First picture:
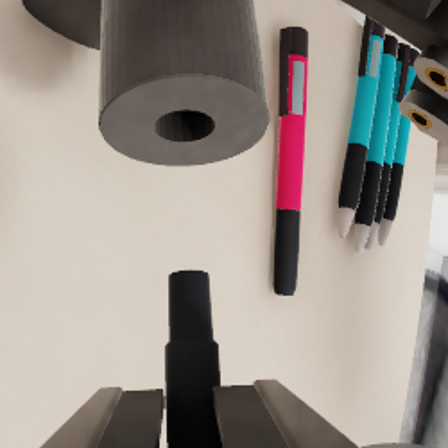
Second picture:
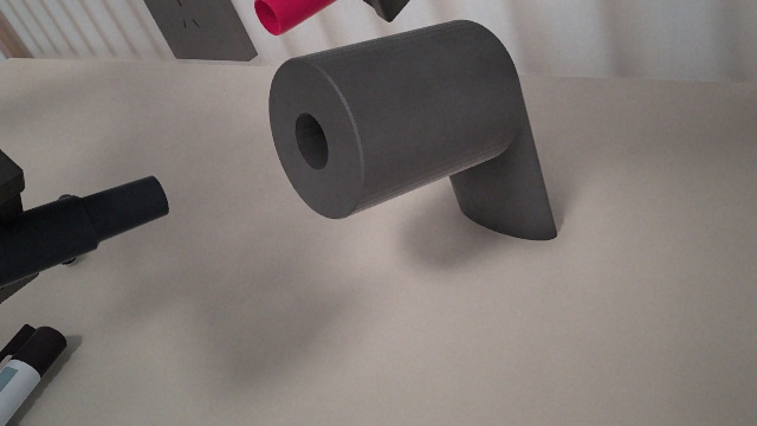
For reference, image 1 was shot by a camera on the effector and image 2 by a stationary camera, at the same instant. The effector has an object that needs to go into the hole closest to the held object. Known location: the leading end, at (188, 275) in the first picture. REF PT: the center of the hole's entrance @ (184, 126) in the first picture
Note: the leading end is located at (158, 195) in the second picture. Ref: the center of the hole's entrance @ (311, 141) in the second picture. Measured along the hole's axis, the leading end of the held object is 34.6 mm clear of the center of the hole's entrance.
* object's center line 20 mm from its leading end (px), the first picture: (192, 376)
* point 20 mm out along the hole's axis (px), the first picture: (188, 207)
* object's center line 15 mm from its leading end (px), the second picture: (78, 224)
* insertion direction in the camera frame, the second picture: [0.78, -0.32, 0.54]
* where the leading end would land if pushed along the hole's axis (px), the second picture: (312, 145)
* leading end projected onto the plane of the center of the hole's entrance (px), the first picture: (181, 128)
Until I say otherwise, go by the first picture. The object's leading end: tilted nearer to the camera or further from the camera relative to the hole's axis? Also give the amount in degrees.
2 deg nearer
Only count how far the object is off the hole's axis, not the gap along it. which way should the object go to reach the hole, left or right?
right
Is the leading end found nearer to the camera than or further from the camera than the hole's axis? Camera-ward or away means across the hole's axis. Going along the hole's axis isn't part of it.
further
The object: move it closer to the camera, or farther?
Closer
